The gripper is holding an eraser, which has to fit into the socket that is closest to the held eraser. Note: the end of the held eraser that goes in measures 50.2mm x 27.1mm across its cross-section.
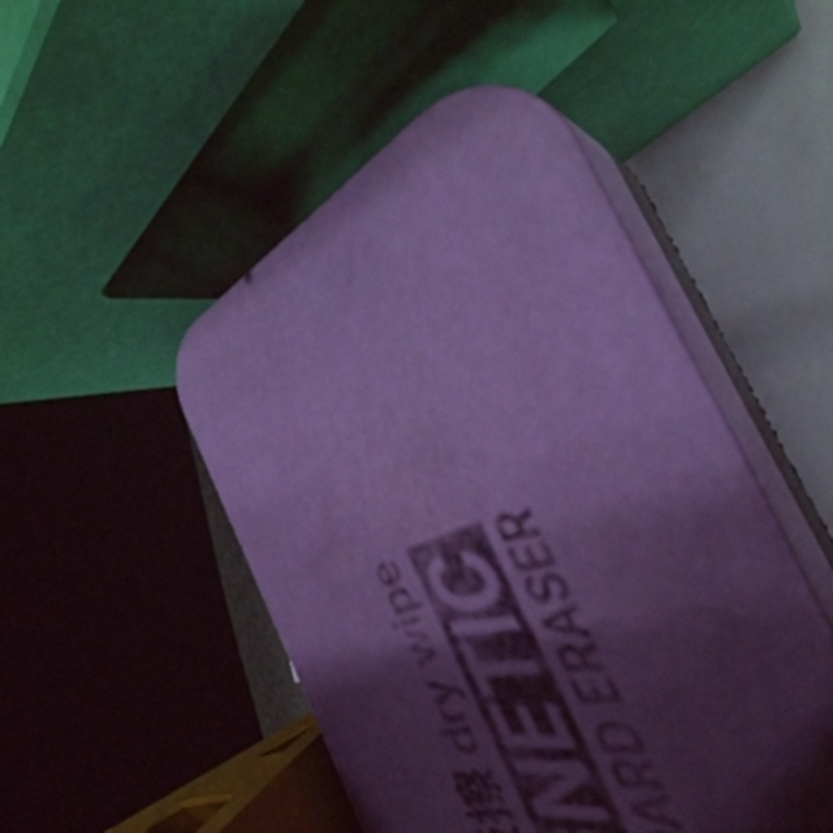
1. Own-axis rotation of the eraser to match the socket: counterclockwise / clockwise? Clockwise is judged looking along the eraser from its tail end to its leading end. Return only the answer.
counterclockwise

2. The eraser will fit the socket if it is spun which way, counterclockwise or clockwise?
counterclockwise
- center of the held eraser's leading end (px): (373, 231)
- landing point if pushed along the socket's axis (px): (352, 186)
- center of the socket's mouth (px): (342, 166)

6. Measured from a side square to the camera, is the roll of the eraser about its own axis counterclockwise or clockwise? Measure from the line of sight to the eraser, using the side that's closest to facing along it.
counterclockwise
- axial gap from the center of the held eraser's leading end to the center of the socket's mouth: 5.9 mm
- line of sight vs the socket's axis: 58°

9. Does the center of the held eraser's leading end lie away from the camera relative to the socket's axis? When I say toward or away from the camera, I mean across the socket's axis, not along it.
yes

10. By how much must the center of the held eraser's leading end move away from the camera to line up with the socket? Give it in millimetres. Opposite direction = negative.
-4.5
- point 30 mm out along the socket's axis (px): (458, 424)

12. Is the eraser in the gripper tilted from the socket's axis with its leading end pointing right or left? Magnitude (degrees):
left, 1°

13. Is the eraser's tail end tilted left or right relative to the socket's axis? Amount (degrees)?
right, 1°
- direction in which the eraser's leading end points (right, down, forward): [-0.43, -0.90, 0.10]

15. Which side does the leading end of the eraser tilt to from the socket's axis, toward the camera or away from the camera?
toward
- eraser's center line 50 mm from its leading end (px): (576, 654)
